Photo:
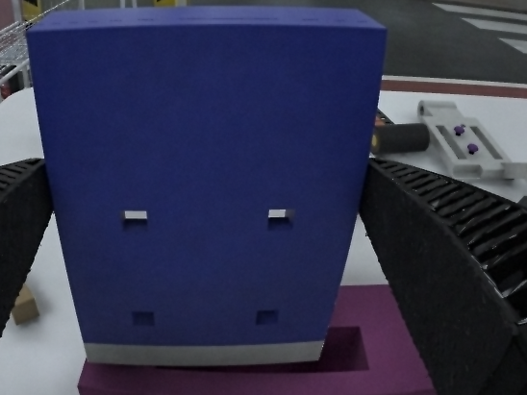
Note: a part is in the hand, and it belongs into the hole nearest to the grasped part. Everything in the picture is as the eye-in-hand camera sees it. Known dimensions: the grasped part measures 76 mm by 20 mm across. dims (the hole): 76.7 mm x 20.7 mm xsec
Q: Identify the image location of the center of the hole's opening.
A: (257, 349)

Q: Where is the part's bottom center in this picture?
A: (203, 342)

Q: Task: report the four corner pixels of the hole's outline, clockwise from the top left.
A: (151, 322), (359, 326), (369, 370), (143, 367)

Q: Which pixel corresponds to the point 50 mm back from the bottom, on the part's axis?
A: (206, 228)

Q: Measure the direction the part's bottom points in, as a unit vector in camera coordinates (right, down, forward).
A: [0.03, 0.90, 0.44]

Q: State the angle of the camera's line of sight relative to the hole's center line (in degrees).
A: 38°

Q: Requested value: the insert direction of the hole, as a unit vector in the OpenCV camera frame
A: [0.03, 0.90, 0.43]

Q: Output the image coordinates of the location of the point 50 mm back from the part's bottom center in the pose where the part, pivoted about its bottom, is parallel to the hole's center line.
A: (205, 228)

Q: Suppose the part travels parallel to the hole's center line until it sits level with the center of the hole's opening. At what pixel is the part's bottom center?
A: (203, 350)

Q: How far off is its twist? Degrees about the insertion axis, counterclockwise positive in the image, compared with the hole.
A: +4

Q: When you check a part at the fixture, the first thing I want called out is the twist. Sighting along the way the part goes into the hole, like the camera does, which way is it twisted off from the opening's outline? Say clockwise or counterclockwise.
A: counterclockwise

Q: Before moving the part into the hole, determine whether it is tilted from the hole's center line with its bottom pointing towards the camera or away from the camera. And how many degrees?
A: 0°

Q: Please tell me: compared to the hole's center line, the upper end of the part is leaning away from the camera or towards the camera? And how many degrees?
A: 0°
